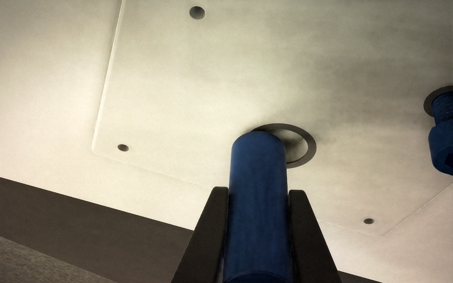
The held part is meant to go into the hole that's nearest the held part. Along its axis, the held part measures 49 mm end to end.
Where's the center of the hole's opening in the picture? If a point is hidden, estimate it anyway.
(279, 147)
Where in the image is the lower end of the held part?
(258, 150)
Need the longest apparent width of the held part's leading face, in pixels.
54 px
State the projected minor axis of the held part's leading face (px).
40 px
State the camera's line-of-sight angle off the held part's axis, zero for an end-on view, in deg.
42°
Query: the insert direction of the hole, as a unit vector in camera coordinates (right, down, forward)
[0.12, -0.77, 0.63]
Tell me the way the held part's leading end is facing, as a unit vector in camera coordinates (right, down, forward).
[0.05, -0.65, 0.76]
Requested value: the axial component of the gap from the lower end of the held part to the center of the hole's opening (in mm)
2.6 mm
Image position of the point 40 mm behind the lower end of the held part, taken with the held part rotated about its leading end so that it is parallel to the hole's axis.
(245, 273)
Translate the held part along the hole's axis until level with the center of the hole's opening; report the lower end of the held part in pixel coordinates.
(259, 144)
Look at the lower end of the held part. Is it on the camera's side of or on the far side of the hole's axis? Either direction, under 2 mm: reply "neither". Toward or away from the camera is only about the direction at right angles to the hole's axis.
neither
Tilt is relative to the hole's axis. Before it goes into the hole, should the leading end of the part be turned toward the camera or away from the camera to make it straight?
toward
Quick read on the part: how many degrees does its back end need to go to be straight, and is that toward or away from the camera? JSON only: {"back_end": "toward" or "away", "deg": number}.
{"back_end": "away", "deg": 10}
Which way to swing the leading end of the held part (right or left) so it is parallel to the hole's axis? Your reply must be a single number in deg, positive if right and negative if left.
+4
